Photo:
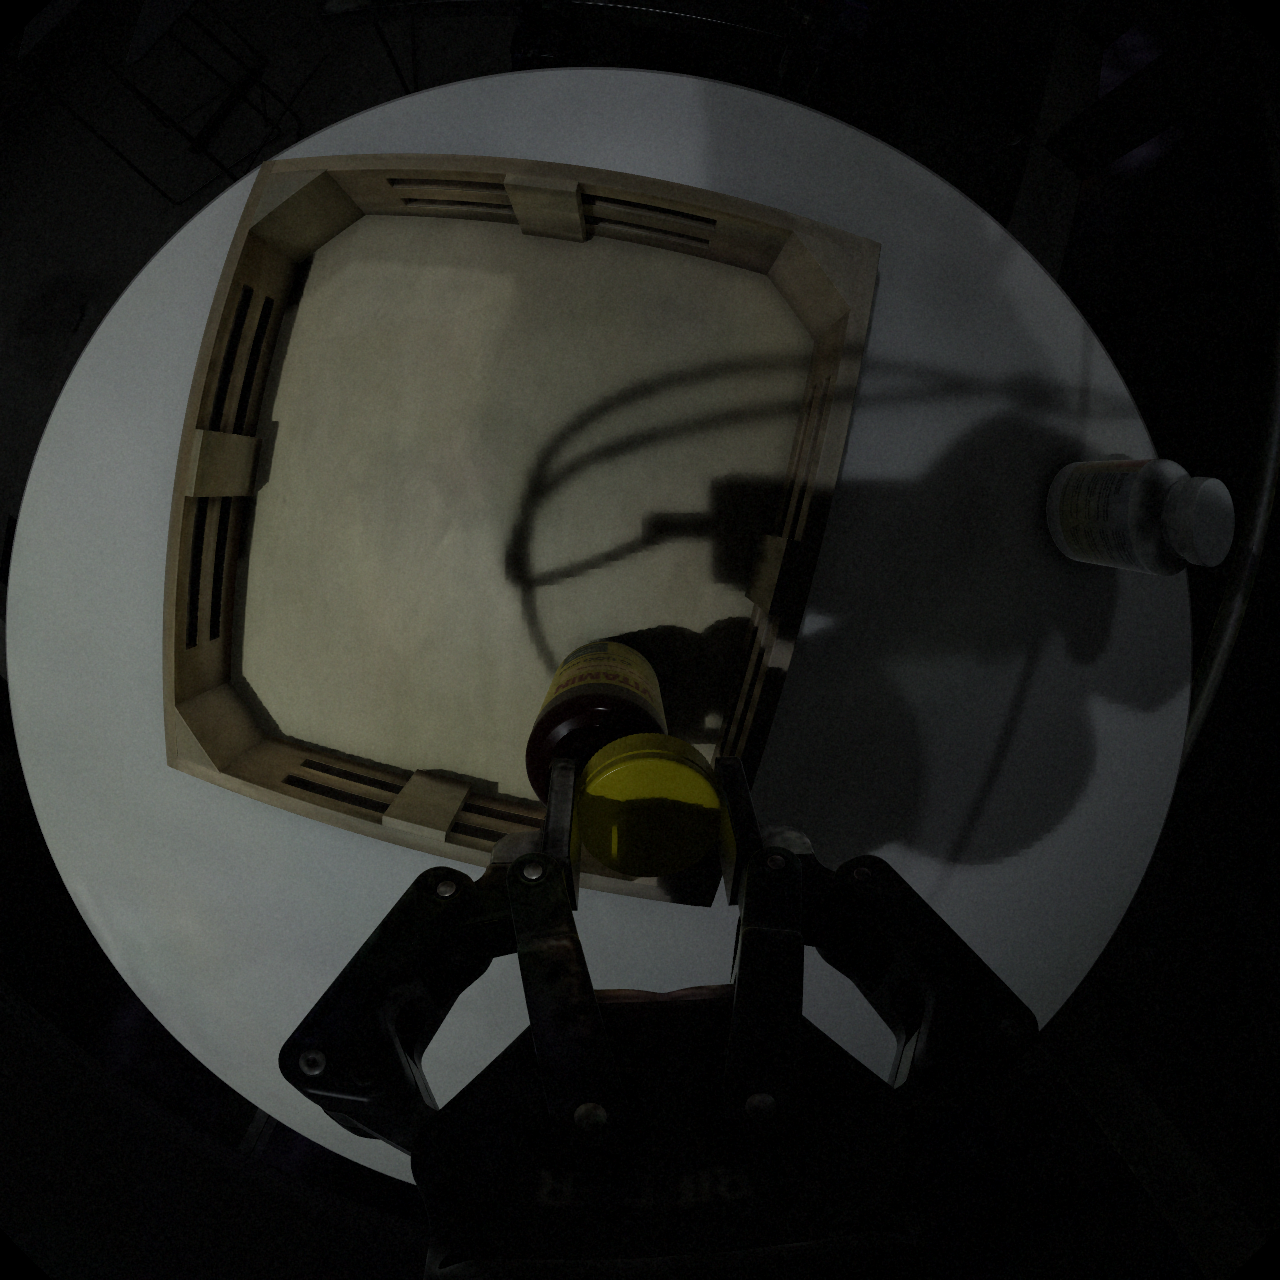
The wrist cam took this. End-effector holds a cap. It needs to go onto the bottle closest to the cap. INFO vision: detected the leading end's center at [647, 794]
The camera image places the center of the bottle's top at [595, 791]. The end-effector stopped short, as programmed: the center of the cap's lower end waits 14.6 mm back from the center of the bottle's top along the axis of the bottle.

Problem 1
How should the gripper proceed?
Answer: Swing the cap's rear end 5° toward the camera, pivoting on its leading end. Shift the cap 16 mm left and 7 mm away from the camera. Then push it straight on.
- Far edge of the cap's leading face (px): [645, 850]
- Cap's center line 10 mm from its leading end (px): [649, 814]
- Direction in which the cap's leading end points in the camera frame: [-0.02, -0.29, 0.96]
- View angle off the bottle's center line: 27°
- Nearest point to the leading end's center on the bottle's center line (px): [593, 813]
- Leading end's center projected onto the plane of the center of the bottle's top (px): [646, 773]
